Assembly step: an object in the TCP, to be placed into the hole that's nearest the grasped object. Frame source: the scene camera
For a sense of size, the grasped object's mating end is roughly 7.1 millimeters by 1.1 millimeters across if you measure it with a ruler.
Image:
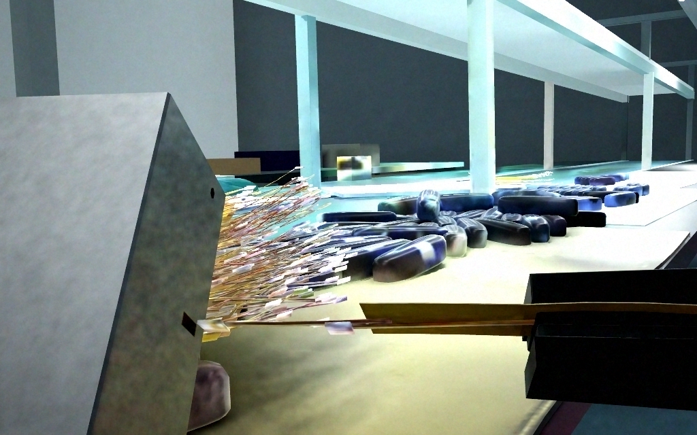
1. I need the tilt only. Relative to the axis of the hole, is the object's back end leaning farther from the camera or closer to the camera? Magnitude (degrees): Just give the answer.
Closer, 4°
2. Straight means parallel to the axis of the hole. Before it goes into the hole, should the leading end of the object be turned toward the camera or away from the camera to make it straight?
toward
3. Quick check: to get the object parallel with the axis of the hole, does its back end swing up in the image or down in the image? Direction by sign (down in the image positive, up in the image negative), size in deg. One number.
+1
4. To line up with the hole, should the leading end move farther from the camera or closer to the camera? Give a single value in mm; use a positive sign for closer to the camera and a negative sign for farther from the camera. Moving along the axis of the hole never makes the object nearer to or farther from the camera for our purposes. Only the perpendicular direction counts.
+2
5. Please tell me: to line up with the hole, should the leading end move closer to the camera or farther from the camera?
Closer
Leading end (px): (202, 326)
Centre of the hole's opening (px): (189, 324)
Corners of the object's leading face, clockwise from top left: (196, 319), (207, 328), (207, 332), (196, 323)
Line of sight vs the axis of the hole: 69°
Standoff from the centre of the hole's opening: 3 mm
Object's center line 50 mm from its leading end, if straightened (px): (400, 328)
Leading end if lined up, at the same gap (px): (199, 324)
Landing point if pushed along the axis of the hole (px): (192, 325)
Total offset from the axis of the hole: 2 mm
